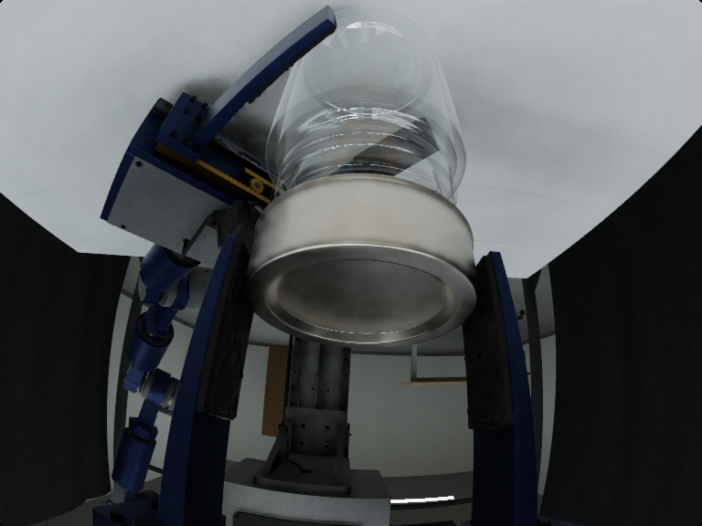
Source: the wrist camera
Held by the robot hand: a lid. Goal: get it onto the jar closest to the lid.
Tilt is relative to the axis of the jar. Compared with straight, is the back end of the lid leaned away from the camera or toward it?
Toward the camera
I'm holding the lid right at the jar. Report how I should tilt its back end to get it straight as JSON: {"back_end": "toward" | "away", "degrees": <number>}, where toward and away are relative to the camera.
{"back_end": "away", "degrees": 10}
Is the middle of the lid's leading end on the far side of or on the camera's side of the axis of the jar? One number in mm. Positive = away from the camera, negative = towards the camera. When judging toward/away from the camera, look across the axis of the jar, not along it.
6.1
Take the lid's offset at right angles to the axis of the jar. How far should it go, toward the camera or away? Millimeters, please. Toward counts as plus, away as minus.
+6.1 mm
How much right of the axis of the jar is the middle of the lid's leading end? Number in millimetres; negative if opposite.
0.3
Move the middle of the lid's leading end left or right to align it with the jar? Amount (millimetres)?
0.3 mm left
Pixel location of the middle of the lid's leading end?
(362, 257)
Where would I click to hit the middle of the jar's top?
(363, 225)
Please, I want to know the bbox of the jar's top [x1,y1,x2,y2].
[272, 162, 455, 262]
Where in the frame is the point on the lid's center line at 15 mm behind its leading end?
(361, 297)
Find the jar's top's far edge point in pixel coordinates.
(361, 262)
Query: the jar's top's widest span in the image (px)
183
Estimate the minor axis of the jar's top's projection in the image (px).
98
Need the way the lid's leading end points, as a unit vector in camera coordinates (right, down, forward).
[0.05, -0.83, 0.55]
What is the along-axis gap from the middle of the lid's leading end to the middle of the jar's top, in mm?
9.1
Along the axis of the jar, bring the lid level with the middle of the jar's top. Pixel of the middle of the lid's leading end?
(363, 234)
